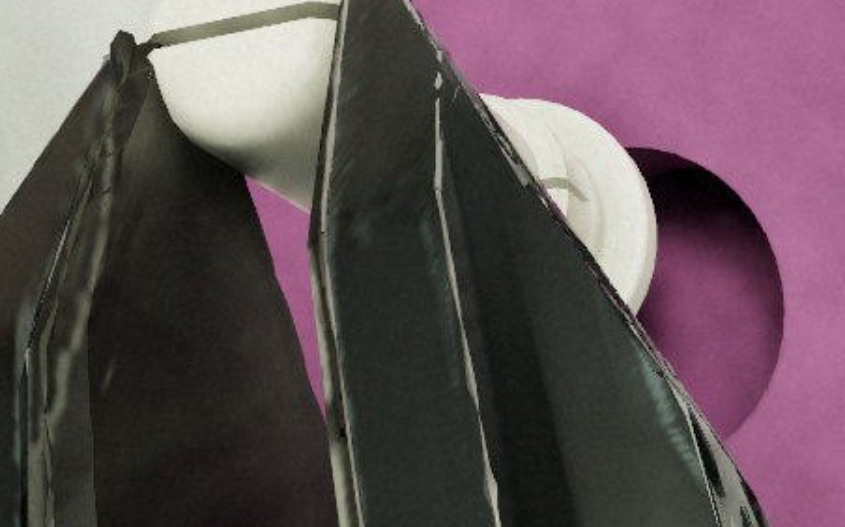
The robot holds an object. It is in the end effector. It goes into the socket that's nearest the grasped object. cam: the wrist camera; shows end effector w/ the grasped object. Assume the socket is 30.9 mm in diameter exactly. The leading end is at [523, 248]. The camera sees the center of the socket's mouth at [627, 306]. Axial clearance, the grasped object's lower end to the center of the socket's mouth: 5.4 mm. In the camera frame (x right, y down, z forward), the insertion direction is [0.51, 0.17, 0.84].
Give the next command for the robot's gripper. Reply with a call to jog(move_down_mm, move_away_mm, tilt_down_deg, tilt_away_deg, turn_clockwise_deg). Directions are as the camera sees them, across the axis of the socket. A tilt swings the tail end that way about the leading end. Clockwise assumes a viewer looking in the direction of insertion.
jog(4.7, -9.0, 12, 6, 0)

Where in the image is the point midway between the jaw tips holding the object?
[262, 13]

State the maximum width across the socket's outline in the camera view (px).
324

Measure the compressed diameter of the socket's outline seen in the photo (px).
295

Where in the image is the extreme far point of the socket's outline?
[487, 293]

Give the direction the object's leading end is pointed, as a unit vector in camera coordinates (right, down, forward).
[0.39, 0.38, 0.84]

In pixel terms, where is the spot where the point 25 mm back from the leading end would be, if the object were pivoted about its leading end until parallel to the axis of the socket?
[389, 234]

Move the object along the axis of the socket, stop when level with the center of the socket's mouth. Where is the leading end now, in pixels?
[547, 251]
